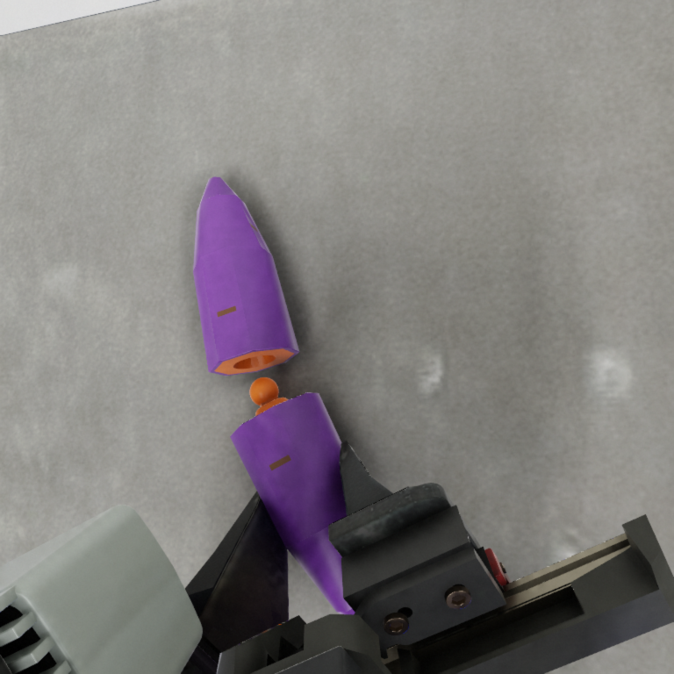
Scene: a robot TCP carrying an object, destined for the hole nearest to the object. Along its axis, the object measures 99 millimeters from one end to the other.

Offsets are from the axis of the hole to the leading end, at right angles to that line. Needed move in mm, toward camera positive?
-7.3 mm
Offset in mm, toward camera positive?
7.3 mm
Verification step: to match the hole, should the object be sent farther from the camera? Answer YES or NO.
YES
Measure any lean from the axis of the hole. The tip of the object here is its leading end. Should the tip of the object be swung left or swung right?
It should be swung right.
